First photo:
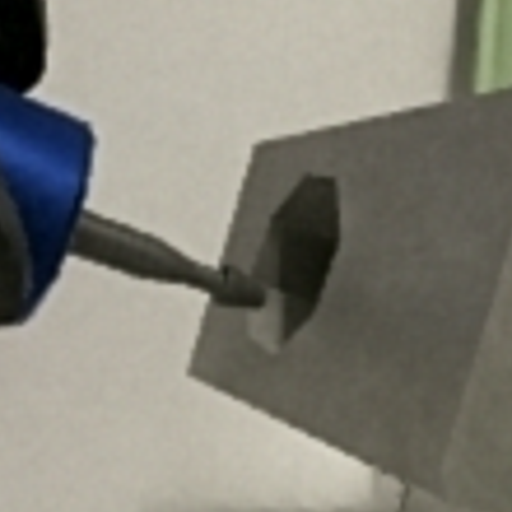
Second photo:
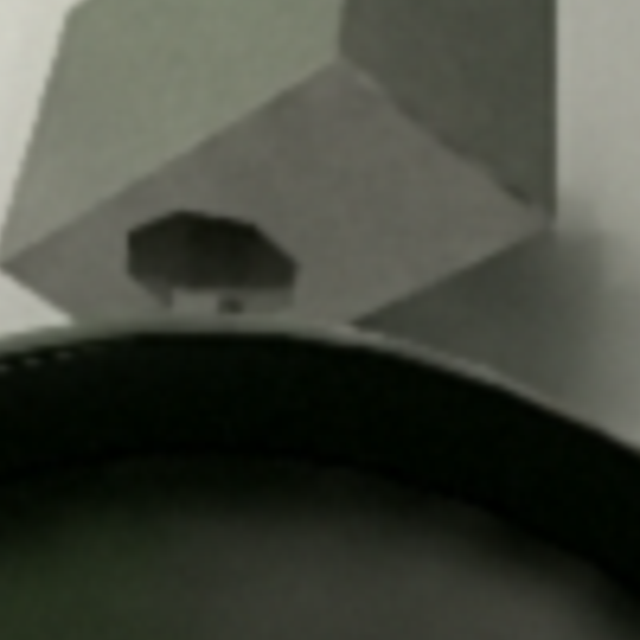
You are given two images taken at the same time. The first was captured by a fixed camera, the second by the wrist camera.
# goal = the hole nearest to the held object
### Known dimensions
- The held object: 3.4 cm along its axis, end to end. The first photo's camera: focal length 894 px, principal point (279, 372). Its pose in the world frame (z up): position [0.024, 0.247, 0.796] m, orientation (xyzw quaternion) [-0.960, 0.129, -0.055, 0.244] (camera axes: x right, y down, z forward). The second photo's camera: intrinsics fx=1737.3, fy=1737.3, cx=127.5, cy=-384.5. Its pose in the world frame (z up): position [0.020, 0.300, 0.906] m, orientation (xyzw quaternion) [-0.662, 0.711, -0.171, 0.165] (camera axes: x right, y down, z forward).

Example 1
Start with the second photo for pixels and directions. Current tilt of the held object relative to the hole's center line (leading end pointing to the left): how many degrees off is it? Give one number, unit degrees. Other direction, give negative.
-1.6
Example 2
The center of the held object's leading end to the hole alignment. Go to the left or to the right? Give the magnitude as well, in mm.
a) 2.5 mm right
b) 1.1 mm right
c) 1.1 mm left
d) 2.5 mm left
d
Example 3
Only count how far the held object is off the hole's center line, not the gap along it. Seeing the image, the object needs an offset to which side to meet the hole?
The left
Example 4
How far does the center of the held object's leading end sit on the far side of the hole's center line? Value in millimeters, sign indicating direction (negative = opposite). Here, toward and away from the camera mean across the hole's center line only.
3.3
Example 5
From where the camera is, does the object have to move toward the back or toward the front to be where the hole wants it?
front
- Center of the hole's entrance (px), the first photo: (290, 262)
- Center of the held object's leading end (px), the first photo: (263, 299)
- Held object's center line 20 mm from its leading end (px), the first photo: (53, 223)
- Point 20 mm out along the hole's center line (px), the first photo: (78, 188)
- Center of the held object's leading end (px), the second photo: (230, 302)
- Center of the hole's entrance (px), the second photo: (210, 268)
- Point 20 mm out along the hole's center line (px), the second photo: (173, 468)
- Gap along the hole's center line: 0.9 mm
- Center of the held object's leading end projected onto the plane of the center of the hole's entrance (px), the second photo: (232, 294)
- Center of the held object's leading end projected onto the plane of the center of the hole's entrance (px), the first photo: (272, 302)
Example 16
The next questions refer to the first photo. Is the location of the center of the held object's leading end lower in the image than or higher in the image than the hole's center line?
Lower
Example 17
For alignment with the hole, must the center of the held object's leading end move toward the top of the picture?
Yes
